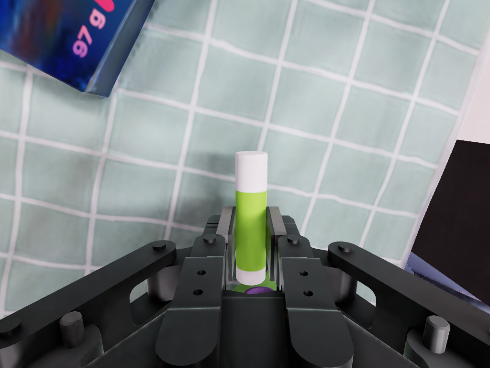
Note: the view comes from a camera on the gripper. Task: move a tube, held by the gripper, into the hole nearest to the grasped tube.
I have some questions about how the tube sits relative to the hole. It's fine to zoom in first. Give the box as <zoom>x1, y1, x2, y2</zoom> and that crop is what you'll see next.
<zoom>170, 150, 330, 310</zoom>
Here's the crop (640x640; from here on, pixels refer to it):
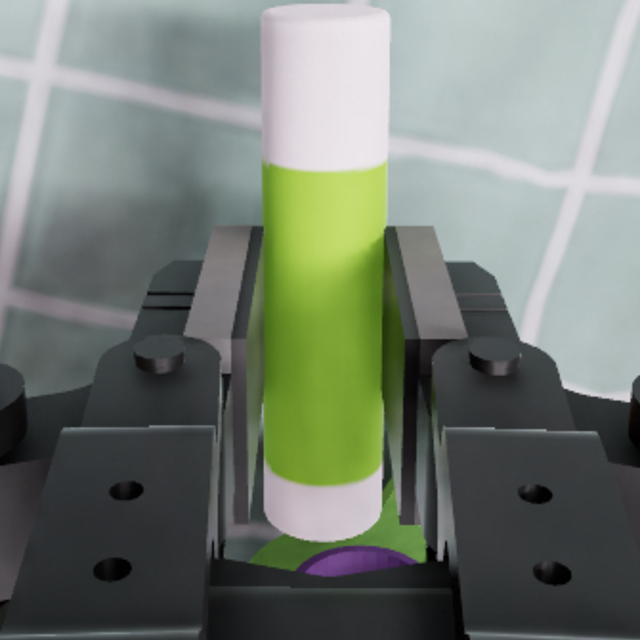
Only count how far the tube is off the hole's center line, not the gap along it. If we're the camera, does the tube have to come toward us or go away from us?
toward us
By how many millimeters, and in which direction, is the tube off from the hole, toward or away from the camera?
6.9 mm away from the camera
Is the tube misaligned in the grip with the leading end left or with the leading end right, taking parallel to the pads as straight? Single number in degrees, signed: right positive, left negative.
0
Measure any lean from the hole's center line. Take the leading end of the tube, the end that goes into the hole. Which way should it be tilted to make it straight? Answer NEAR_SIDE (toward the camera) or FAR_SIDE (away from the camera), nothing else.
FAR_SIDE
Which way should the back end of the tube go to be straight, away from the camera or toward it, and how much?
Toward the camera, 2 degrees.
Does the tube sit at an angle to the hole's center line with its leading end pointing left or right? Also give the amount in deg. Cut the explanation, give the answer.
0°
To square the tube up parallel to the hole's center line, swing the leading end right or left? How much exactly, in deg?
0°
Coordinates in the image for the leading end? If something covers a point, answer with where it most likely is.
(322, 511)
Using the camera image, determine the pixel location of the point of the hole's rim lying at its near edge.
(364, 632)
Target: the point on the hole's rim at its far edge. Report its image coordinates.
(362, 550)
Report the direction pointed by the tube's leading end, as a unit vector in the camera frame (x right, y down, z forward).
[0.00, 0.97, 0.22]
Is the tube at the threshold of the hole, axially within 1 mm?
no
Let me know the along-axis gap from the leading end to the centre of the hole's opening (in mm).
7.3
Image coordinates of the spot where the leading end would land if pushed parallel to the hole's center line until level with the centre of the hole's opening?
(322, 557)
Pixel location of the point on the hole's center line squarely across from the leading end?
(364, 541)
